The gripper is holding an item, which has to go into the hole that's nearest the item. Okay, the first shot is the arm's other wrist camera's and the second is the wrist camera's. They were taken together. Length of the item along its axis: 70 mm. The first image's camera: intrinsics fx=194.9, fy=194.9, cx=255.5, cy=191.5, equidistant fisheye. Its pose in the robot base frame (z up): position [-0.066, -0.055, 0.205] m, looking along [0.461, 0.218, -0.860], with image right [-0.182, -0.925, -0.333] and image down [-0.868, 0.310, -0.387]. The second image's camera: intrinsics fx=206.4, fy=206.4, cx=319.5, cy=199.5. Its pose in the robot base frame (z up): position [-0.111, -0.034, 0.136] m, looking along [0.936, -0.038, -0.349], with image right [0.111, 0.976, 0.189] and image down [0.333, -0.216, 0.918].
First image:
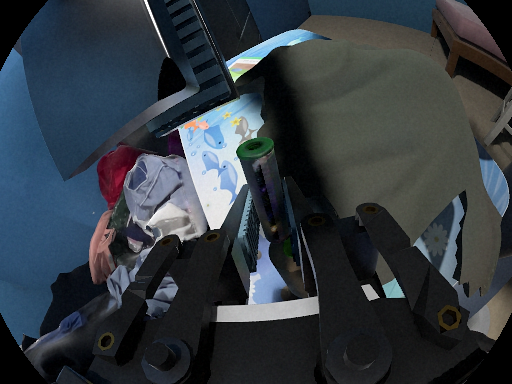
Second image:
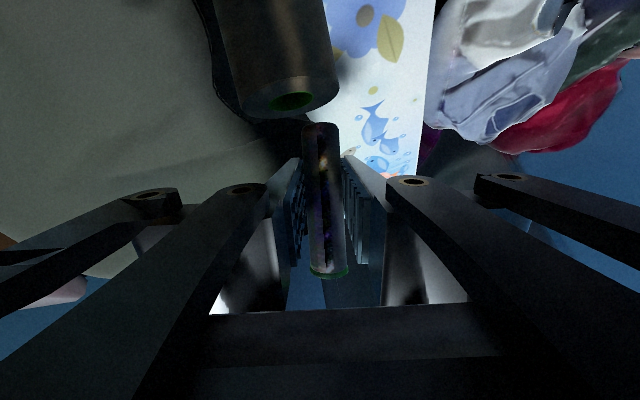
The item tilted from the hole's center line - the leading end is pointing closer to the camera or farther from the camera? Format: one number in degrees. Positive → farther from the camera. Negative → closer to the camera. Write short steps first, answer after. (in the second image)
If it were straight, the item would be seen about 79° from end-on
It's seen about 75° from end-on
Its back end leans 79 - 75 = 4° closer to the camera, so its leading end points farther from the camera
Answer: 4
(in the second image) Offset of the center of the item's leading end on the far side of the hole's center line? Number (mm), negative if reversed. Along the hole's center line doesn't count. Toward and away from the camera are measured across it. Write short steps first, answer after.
The second image: leading end at [319, 127], hole at [291, 102]
The first image: leading end at [277, 233], hole at [295, 245]
Let g be the gap along the axis, d the offset away from the second image's camera, and s the offset to the right in the second image
s ≈ 9.9 mm
In the second image it looks 12.9 mm out along the axis: 0.95 g + 0.32 d - 0.02 s = 12.9
In the first image it looks 12.6 mm out along the axis: 0.62 g + 0.77 d + 0.14 s = 12.6
Solving: g = 12.2 mm, d = 4.8 mm
Answer: 4.8
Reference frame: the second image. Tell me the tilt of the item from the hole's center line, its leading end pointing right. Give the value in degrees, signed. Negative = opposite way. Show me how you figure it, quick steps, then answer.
Leading end at [319, 127]
50 mm back along its center line: [325, 232]
If it were straight, that would be at [341, 228]
The difference has a component of 16.9 px left
At about 2.02 px/mm, that's 16.9 / 2.02 = 8.4 mm
Its back end leans asin(8.4 / 50) = 10° that way, so its leading end points right
Answer: 10
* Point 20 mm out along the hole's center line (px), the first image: [288, 228]
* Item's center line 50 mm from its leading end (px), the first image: [264, 177]
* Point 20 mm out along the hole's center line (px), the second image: [302, 147]
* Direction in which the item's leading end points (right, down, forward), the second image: [-0.05, -1.00, -0.07]
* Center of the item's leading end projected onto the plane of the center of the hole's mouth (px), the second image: [313, 100]
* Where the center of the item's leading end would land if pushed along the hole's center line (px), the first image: [282, 243]
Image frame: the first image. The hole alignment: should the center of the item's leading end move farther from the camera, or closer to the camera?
Closer
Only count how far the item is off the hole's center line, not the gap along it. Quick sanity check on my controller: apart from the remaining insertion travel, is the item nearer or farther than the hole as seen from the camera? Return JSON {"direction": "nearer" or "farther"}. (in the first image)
{"direction": "farther"}
